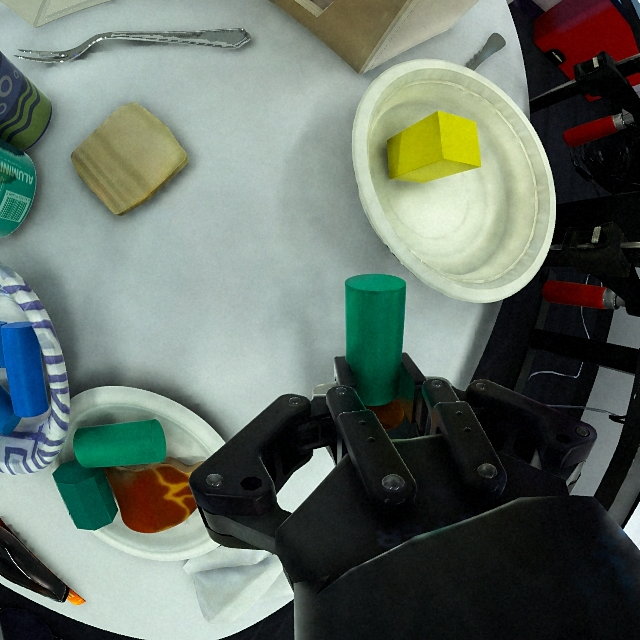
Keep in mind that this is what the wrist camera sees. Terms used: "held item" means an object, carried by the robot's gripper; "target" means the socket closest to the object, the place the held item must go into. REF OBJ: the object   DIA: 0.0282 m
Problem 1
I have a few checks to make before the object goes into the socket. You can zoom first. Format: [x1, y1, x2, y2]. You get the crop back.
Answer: [270, 250, 500, 480]
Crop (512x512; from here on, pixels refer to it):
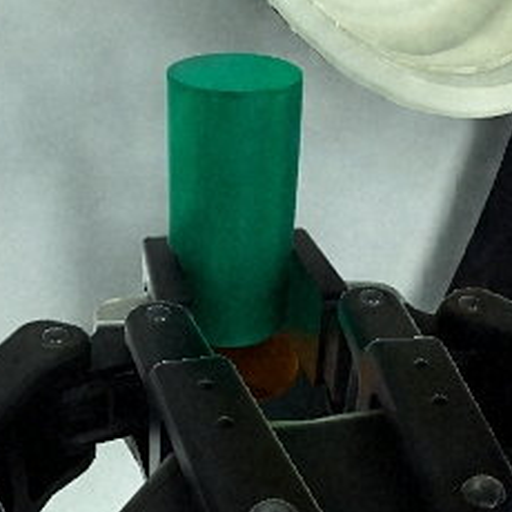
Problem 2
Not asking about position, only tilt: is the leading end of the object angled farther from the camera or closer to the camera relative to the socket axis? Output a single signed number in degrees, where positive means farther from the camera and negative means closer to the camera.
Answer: -1
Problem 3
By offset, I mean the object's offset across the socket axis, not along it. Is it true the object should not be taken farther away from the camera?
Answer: Yes
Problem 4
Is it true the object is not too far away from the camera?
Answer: No
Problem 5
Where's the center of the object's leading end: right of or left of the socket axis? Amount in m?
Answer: 0.003 m left
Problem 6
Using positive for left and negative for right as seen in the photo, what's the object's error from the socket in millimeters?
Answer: +3 mm
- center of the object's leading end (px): (227, 312)
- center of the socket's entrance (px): (236, 359)
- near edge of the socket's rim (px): (233, 401)
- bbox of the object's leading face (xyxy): [168, 280, 286, 348]
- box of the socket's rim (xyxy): [174, 322, 297, 401]
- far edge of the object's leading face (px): (230, 280)
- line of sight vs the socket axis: 50 degrees
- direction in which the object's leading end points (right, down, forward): [0.04, 0.92, 0.39]
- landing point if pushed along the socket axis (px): (226, 337)
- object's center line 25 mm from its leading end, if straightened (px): (232, 220)
